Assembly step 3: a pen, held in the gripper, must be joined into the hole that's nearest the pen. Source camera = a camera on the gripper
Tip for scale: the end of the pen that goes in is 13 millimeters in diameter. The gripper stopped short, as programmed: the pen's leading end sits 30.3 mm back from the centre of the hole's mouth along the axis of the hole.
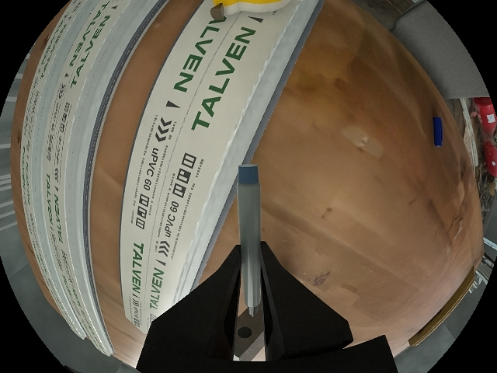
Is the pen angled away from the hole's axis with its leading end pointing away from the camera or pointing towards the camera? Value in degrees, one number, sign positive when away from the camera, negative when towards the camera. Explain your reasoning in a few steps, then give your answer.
If it were straight, the pen would be seen about 33° from end-on
It's seen about 33° from end-on
Its rear end leans 33 - 33 = 0°
=> 0
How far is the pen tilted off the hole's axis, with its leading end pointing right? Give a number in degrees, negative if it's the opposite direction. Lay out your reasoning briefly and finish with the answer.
Leading end at x=252, y=316
50 mm back along its center line: x=251, y=280
If it were straight, that would be at x=253, y=280
The difference has a component of 1.4 px left
At about 1.36 px/mm, that's 1.4 / 1.36 = 1.0 mm
Its rear end leans asin(1.0 / 50) = 1° that way, so its leading end points right
=> 1
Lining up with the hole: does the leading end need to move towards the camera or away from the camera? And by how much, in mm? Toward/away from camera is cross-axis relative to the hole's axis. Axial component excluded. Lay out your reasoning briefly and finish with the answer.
Leading end at x=252, y=316, hole at x=244, y=332
Gap along the axis ≈ 30.3 mm
Pushed straight in, it lands at x=252, y=330
Its miss has a component of 1.4 px away from the camera
Scale that way ≈ 0.78 px/mm
Offset = 1.4 / 0.78 = 1.8 mm
=> 1.8 mm towards
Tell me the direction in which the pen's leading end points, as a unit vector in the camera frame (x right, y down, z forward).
[0.03, 0.97, 0.26]
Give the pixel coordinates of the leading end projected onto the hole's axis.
x=243, y=317
